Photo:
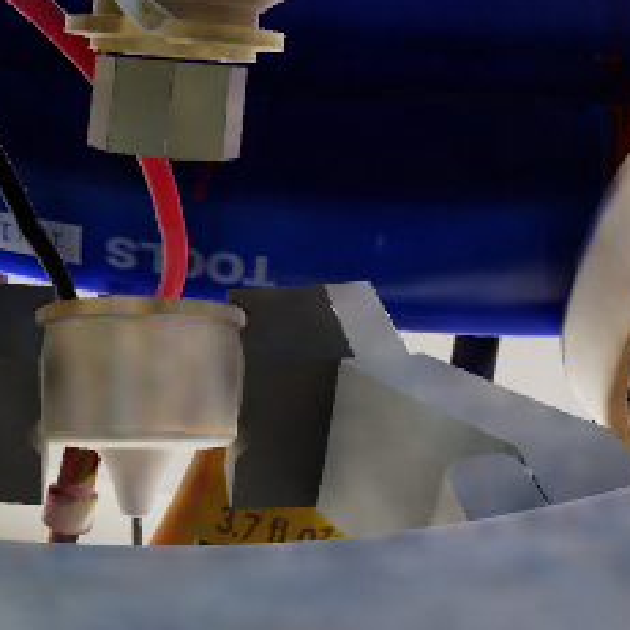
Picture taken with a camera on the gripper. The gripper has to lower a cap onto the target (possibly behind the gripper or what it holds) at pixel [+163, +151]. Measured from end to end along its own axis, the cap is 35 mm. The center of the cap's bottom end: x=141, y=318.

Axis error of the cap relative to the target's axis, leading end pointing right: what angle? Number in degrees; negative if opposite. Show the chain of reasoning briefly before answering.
Leading end at x=141, y=318
20 mm back along its center line: x=135, y=523
If it were straight, that would be at x=119, y=498
The difference has a component of 18.9 px right
At about 10.82 px/mm, that's 18.9 / 10.82 = 1.7 mm
Its back end leans asin(1.7 / 20) = 5° that way, so its leading end points left
Answer: -5

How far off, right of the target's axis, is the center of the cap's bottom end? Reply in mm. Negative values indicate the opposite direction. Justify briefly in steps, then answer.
Leading end at x=141, y=318, target at x=163, y=151
Gap along the axis ≈ 16.6 mm
Pushed straight on, it lands at x=159, y=149
Its miss has a component of 4.0 px left
Scale that way ≈ 10.9 px/mm
Offset = 4.0 / 10.9 = 0.4 mm
Answer: -0.4

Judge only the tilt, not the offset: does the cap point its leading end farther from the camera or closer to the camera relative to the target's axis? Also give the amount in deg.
farther, 28 degrees
